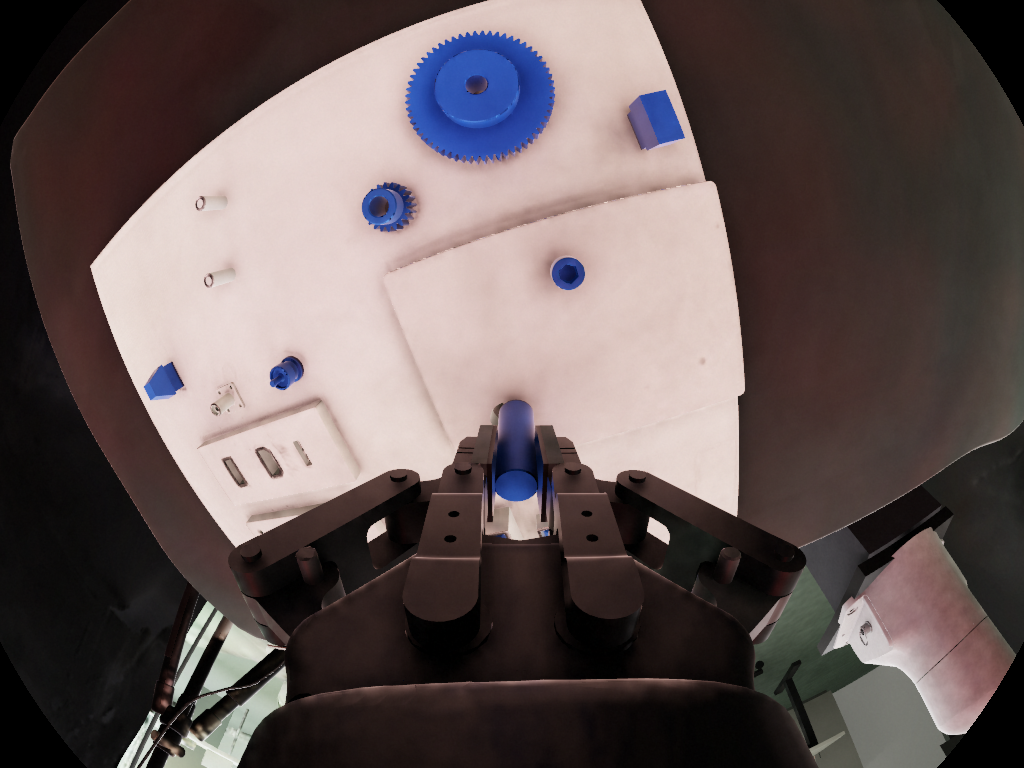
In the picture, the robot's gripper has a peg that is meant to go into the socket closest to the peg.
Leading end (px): x=516, y=414
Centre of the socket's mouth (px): x=508, y=418
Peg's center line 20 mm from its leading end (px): x=516, y=439
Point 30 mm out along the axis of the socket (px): x=506, y=453
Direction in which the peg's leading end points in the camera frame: [0.01, -0.46, 0.89]
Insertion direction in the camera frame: [0.02, -0.40, 0.92]
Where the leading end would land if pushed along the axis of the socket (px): x=516, y=411
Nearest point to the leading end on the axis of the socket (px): x=508, y=420
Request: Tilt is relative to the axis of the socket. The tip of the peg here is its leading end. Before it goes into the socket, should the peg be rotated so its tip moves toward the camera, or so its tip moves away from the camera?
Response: It should be rotated so its tip moves away from the camera.
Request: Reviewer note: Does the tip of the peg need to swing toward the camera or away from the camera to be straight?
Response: The tip needs to swing 4° away from the camera.
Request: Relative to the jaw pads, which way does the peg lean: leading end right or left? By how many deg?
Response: 1° right
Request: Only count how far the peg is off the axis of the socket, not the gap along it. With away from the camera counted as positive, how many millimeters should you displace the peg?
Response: 4 mm
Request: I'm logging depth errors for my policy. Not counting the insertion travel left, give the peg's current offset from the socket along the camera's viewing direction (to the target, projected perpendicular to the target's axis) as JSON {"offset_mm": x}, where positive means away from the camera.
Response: {"offset_mm": -4}
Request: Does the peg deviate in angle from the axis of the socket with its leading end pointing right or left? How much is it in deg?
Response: 1° left
